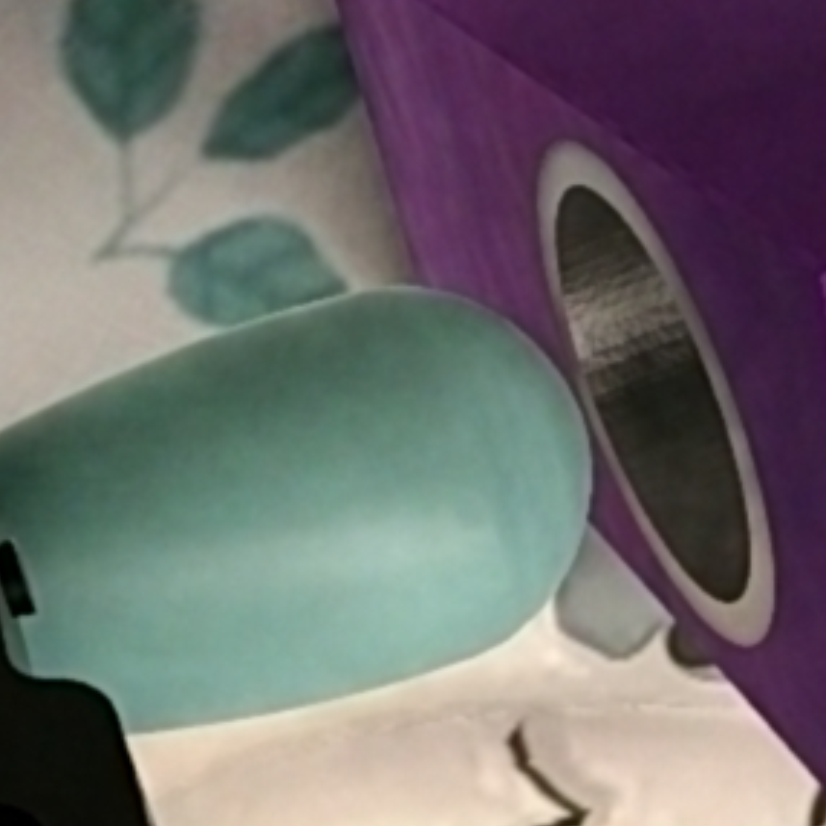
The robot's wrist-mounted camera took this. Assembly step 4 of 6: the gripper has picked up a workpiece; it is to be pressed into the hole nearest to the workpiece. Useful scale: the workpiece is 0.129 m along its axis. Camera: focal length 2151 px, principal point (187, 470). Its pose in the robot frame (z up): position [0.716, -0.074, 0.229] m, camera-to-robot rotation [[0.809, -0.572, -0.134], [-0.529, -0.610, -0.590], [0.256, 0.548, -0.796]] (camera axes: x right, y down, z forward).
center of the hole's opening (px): (647, 396)
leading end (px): (580, 425)
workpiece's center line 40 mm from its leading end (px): (131, 560)
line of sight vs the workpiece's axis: 78°
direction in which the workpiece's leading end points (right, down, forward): [0.96, -0.29, 0.04]
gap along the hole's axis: 7 mm
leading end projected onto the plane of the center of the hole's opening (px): (654, 396)
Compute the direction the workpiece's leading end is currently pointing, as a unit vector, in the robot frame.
[0.93, -0.35, 0.06]
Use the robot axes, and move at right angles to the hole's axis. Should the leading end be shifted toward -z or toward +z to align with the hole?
-z
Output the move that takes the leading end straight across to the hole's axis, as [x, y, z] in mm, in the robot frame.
[-0.3, -1.1, -1.7]
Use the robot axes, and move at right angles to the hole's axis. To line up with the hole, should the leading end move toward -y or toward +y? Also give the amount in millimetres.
-y, 1 mm
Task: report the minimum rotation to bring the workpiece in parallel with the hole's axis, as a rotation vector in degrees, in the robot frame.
[1, 3, 3]
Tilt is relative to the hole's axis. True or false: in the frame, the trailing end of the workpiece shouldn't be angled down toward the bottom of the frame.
False
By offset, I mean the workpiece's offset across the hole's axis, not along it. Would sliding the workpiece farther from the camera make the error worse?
No
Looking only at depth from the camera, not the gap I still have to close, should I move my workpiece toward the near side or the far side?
Toward the far side.
